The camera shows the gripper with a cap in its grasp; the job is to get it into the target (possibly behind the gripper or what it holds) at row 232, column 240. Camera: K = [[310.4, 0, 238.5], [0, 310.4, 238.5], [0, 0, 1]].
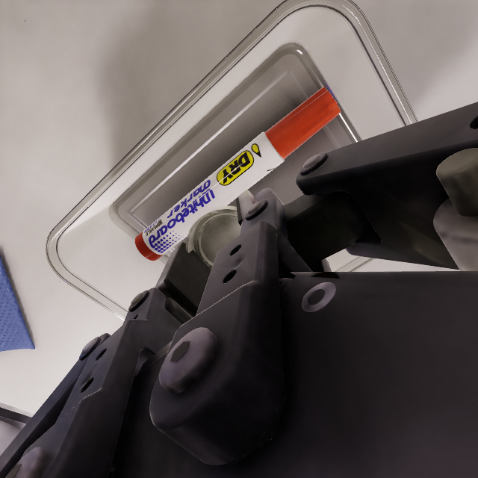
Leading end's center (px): (227, 241)
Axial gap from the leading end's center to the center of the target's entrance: 6.9 mm
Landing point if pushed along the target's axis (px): (227, 233)

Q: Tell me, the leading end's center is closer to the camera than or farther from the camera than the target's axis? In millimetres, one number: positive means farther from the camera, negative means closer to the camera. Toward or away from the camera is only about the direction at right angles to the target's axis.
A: +0.2

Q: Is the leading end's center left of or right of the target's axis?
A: Left

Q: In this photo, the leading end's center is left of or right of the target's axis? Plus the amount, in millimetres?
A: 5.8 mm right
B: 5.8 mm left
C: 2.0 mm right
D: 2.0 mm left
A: B

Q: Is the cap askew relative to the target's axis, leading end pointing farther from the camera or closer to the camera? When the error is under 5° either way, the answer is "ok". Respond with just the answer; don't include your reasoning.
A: Farther
